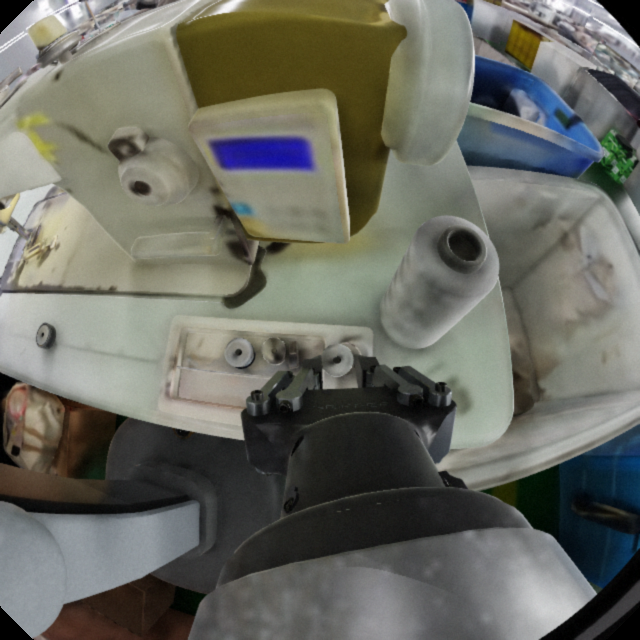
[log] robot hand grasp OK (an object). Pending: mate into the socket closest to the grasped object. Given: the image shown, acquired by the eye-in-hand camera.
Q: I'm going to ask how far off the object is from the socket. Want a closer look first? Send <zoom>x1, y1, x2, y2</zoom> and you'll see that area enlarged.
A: <zoom>280, 300, 380, 400</zoom>
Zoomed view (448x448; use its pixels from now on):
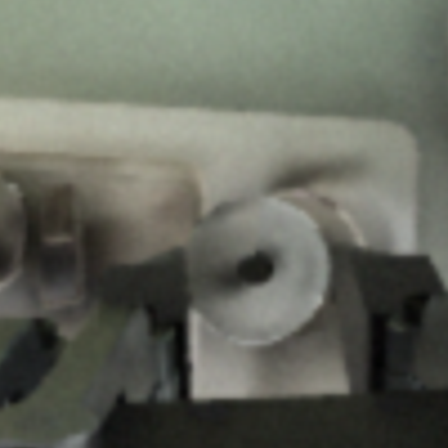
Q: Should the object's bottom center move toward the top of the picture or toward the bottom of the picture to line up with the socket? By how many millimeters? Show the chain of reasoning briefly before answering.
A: Bottom at [253, 273], socket at [292, 261]
Gap along the axis ≈ 1.9 mm
Pushed straight in, it lands at [252, 275]
Its miss has a component of 13.5 px toward the bottom of the picture
Scale that way ≈ 5.34 px/mm
Offset = 13.5 / 5.34 = 2.5 mm
Answer: up, 2.5 mm
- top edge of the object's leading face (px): [252, 204]
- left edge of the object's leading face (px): [182, 274]
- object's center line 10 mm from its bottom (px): [255, 268]
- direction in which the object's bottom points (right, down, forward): [0.01, 0.23, 0.97]
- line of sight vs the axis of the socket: 12 degrees
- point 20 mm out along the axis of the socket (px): [300, 238]
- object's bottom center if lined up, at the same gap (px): [293, 259]
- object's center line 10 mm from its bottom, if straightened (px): [255, 263]
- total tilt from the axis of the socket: 6 degrees
